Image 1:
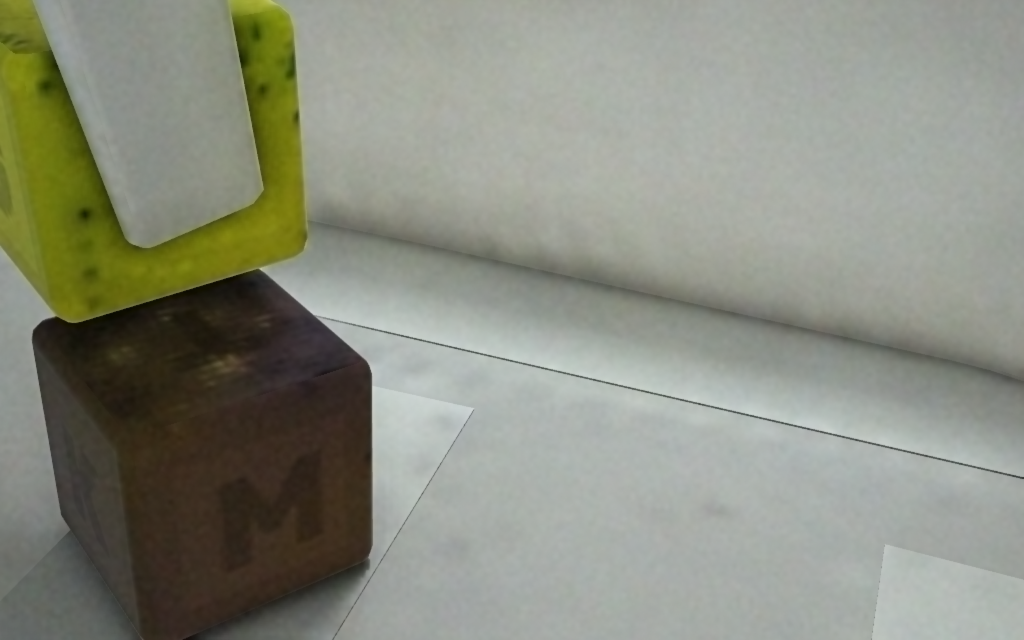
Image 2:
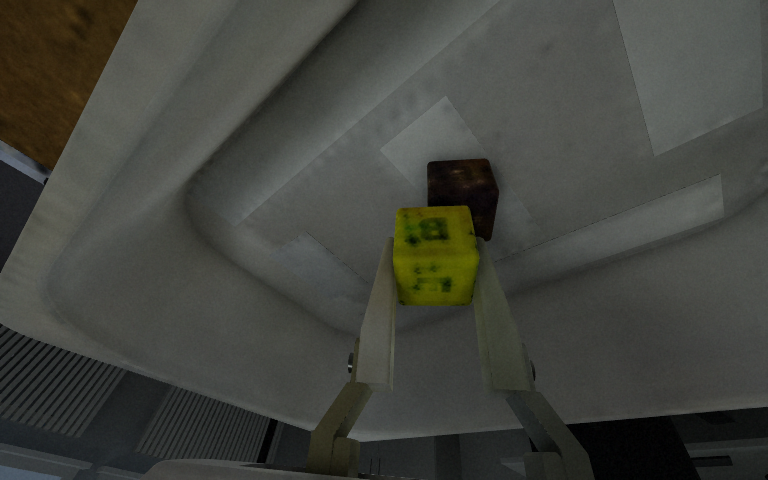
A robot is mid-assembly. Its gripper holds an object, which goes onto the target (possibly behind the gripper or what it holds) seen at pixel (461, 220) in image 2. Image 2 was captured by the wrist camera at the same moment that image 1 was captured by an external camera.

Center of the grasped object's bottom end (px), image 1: (144, 242)
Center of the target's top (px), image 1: (198, 338)
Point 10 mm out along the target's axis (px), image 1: (192, 274)
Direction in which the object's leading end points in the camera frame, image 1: [-0.03, 0.85, 0.52]
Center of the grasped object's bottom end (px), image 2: (432, 230)
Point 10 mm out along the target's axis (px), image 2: (463, 232)
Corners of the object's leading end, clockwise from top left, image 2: (396, 206), (469, 203), (463, 252), (401, 253)
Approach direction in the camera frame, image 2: [0.09, -0.68, 0.73]
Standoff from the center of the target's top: 8 mm
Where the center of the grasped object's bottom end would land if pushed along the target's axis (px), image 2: (431, 221)
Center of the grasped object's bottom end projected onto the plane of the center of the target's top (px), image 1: (149, 290)
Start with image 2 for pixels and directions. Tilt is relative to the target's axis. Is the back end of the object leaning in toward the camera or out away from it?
away
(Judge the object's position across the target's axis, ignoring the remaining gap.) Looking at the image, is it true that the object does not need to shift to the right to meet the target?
No
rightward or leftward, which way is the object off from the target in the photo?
leftward
